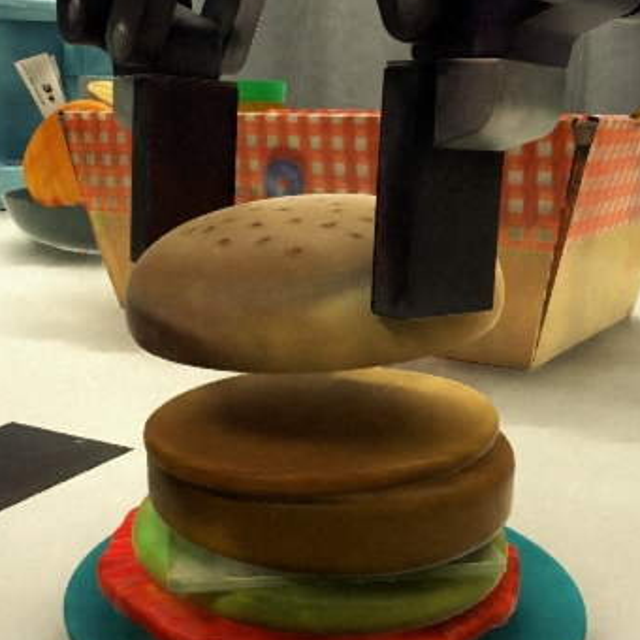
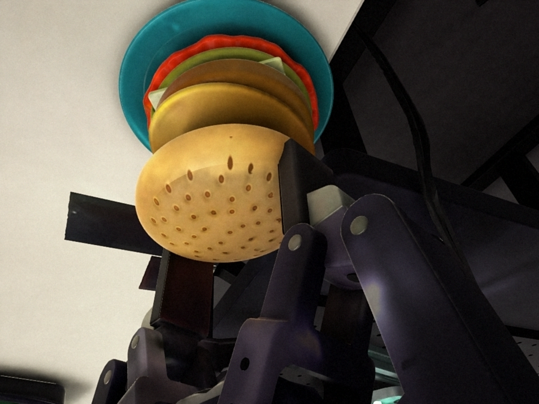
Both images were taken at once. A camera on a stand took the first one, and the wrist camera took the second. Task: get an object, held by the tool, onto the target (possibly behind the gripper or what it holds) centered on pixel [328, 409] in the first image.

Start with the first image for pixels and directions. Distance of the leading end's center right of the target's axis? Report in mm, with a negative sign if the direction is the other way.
-2.9

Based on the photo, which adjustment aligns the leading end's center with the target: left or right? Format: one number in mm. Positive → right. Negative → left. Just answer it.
2.9

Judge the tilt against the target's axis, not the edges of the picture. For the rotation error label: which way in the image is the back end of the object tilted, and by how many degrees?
Left, 4°

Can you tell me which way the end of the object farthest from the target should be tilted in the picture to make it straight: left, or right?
Right

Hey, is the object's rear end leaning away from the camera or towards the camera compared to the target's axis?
Towards

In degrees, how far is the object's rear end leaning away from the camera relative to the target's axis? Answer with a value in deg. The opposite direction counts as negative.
-4

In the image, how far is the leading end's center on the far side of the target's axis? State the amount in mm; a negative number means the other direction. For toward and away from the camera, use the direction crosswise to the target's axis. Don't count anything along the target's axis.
3.6
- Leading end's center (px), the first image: [314, 317]
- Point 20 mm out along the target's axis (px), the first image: [330, 303]
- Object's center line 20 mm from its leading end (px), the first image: [308, 211]
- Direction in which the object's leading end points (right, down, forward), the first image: [0.06, 0.97, 0.25]
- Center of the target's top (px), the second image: [236, 155]
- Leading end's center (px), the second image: [229, 189]
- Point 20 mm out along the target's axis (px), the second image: [237, 190]
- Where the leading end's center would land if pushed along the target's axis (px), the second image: [228, 161]
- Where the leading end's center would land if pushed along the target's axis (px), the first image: [313, 403]

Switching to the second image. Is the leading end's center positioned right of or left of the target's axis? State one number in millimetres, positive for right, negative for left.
-3.3
